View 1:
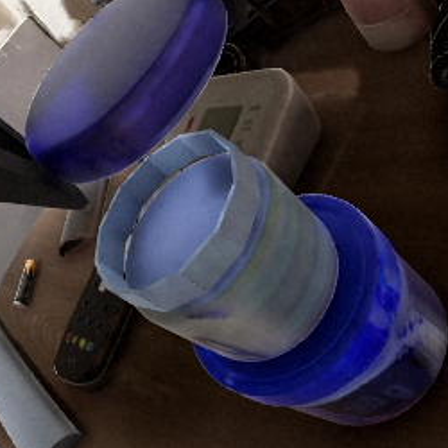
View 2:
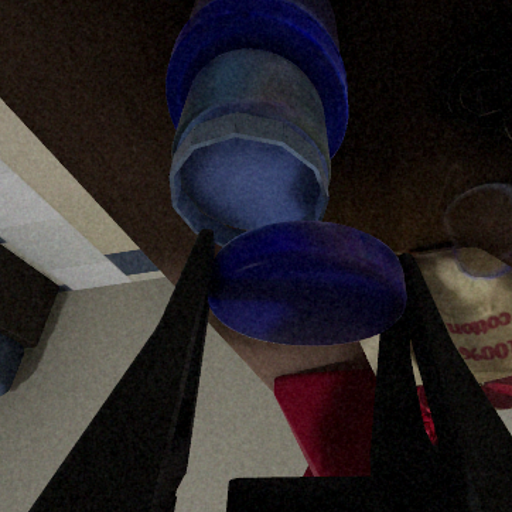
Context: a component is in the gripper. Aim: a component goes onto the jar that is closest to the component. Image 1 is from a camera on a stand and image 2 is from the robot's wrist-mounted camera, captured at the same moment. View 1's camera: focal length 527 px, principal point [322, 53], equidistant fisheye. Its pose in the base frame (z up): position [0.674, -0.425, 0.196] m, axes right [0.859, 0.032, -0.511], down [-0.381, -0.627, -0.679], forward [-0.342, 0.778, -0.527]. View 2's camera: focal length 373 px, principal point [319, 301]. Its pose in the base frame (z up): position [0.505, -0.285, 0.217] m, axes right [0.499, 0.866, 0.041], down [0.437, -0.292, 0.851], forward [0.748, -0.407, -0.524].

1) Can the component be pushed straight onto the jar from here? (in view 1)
No. Tilt the component's back end 4° to the far side, pivoting on its leading end. Shift the component 19.2 mm toward the bottom of the picture and 1.1 mm to the far side. Then slide it straight on.

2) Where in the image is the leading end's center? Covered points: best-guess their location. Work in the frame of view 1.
[136, 88]

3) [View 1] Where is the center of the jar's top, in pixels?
[160, 206]

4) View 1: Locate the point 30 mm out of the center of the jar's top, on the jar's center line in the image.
[79, 139]

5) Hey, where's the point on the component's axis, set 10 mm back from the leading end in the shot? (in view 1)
[109, 61]

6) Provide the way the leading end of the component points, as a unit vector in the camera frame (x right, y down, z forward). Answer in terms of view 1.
[0.48, 0.66, 0.58]

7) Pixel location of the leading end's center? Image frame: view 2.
[306, 277]

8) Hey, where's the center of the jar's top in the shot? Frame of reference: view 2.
[251, 203]

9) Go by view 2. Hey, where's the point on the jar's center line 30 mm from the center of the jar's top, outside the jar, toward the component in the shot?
[245, 274]

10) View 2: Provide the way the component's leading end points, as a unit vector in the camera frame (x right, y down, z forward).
[-0.02, -0.88, 0.47]

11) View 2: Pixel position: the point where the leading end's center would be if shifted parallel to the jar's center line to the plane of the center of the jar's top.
[305, 212]

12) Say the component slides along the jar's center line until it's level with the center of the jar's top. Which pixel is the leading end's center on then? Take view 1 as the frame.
[206, 155]

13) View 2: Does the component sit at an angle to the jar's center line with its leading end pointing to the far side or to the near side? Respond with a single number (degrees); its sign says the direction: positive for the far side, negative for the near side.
-4

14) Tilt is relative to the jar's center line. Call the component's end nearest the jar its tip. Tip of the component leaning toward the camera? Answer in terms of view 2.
Yes
